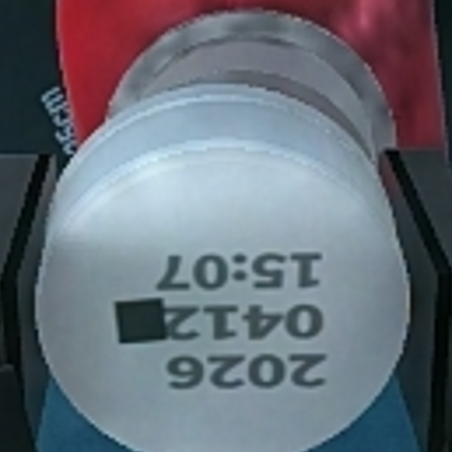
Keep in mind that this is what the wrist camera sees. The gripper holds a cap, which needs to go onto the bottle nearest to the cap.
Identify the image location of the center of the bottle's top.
x=243, y=200
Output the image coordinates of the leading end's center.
x=218, y=245
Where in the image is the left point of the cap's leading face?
x=46, y=226
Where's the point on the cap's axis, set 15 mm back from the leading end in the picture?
x=222, y=310
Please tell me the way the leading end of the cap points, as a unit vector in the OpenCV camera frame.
[0.00, -0.38, 0.92]
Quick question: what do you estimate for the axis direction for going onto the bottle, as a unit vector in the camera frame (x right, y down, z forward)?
[0.09, -0.33, 0.94]
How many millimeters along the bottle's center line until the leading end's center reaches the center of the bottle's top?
12.2 mm
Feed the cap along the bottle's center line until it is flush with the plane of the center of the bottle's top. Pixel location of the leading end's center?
x=225, y=206
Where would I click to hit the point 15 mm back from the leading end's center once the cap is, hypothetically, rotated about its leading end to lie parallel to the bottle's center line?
x=209, y=302
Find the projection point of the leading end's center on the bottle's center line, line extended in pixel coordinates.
x=237, y=239
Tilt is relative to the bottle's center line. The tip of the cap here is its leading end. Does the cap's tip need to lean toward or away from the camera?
It needs to lean away from the camera.
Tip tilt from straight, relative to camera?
3° toward the camera.
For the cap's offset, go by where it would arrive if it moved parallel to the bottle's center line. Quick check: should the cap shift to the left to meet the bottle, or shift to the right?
It should shift to the right.
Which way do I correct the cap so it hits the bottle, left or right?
right
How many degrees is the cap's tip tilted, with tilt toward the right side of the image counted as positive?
-6°
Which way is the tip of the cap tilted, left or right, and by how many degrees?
Left, 6 degrees
